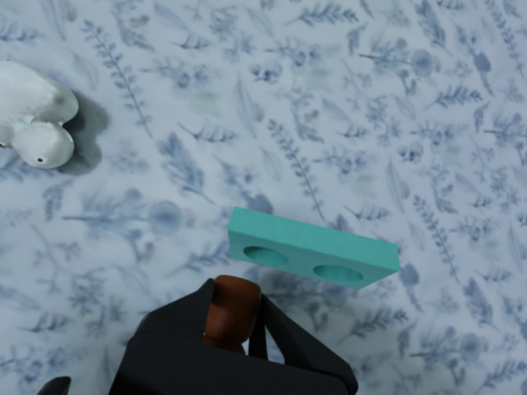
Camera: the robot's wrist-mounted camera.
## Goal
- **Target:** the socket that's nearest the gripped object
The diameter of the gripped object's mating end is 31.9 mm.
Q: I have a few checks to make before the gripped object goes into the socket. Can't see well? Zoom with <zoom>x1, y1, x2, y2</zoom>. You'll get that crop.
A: <zoom>170, 190, 330, 350</zoom>
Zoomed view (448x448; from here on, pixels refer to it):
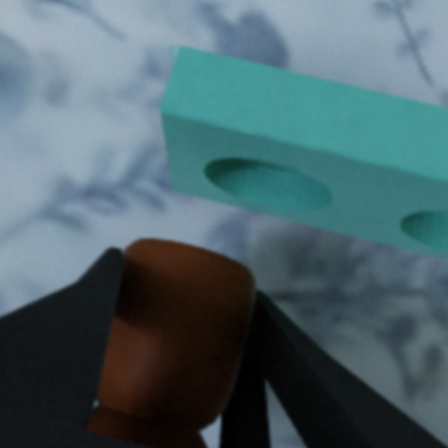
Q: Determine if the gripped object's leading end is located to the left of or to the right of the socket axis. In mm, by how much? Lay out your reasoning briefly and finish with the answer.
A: Leading end at (192, 259), socket at (267, 186)
Gap along the axis ≈ 21.2 mm
Pushed straight in, it lands at (216, 172)
Its miss has a component of 52.9 px to the left
Scale that way ≈ 4.05 px/mm
Offset = 52.9 / 4.05 = 13.1 mm
Final answer: 13.1 mm left
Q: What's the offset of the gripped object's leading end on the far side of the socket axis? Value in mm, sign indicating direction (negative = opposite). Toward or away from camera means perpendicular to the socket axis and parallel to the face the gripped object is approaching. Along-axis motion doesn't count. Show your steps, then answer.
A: Leading end at (192, 259), socket at (267, 186)
Gap along the axis ≈ 21.2 mm
Pushed straight in, it lands at (216, 172)
Its miss has a component of 0.6 px nearer to the camera
Scale that way ≈ 1.31 px/mm
Offset = 0.6 / 1.31 = 0.5 mm
Final answer: -0.5
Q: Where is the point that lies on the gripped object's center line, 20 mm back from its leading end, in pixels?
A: (166, 354)
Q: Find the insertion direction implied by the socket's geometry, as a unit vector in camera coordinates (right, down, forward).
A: [0.22, -0.82, 0.53]
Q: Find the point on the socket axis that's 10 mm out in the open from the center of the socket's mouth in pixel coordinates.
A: (258, 226)
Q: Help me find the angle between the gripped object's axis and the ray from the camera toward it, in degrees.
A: 79
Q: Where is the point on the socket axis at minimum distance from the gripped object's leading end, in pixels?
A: (247, 274)
